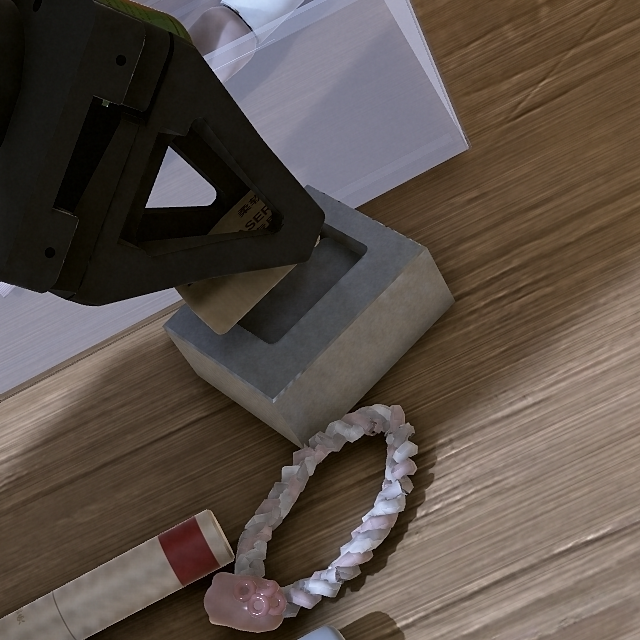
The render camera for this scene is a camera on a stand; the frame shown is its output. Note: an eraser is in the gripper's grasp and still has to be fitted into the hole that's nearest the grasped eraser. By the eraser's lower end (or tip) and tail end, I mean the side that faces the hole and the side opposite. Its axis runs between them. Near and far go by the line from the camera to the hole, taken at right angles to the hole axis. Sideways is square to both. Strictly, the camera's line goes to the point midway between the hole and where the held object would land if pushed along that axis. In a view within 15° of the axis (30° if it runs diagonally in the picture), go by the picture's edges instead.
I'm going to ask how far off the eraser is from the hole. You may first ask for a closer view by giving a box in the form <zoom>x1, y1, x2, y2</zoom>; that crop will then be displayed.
<zoom>110, 150, 470, 510</zoom>
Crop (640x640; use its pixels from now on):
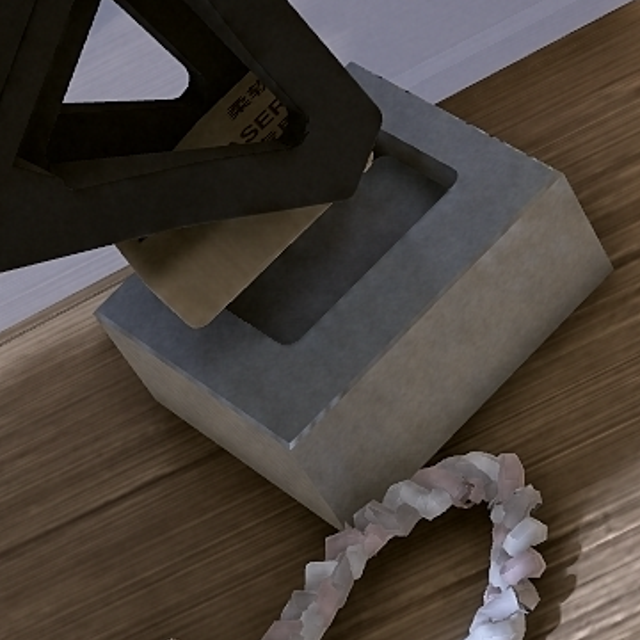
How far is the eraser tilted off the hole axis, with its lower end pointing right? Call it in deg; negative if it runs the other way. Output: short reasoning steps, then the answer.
Lower end at (262, 216)
10 mm back along its center line: (223, 177)
If it were straight, that would be at (235, 175)
The difference has a component of 11.9 px left
At about 6.51 px/mm, that's 11.9 / 6.51 = 1.8 mm
Its tail end leans asin(1.8 / 10) = 10° that way, so its lower end points right
Answer: 10
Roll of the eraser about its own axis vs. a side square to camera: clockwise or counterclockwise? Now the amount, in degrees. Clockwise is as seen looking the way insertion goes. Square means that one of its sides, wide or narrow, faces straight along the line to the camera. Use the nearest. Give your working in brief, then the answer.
Across its lower end, its midline runs from (173, 302) to (351, 129)
Square to the camera, that would run from (174, 304) to (349, 128)
So it's rolled about 2° clockwise
Answer: Clockwise, 2°
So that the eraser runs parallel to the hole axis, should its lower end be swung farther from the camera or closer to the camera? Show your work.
Lower end at (262, 216)
10 mm back along its center line: (223, 177)
If it were straight, that would be at (235, 175)
The difference has a component of 5.5 px farther from the camera
At about 4.18 px/mm, that's 5.5 / 4.18 = 1.3 mm
Its tail end leans asin(1.3 / 10) = 7° that way, so its lower end points closer to the camera
Answer: Farther
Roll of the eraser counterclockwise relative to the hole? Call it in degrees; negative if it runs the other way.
-12
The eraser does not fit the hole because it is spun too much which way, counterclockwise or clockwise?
clockwise
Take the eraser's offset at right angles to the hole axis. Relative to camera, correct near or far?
Far
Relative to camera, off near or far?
Near
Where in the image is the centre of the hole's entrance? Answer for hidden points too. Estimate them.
(326, 231)
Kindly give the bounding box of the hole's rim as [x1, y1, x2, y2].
[191, 118, 464, 350]
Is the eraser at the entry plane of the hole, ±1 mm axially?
No
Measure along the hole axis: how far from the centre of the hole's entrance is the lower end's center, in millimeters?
12.0 mm
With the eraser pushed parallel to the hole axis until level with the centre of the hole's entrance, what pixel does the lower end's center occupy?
(293, 264)
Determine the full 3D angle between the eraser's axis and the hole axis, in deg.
13°
